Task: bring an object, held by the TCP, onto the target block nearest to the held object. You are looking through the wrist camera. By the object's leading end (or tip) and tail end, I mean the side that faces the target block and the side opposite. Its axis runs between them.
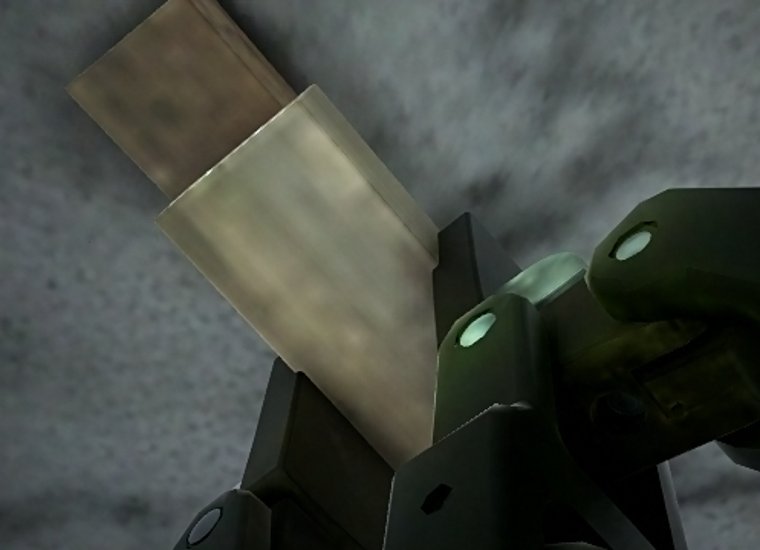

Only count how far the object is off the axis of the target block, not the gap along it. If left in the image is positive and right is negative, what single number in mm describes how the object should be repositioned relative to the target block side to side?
+23.8 mm
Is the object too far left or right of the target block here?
right
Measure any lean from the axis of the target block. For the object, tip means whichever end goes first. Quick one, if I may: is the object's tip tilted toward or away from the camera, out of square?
Away
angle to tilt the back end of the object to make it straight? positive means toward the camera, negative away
-4°
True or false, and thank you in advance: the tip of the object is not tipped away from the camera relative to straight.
False
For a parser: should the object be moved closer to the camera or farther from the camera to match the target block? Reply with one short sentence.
It should be moved closer to the camera.
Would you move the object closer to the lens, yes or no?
Yes
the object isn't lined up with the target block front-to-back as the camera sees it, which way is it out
back, away from the camera
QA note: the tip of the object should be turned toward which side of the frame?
Left
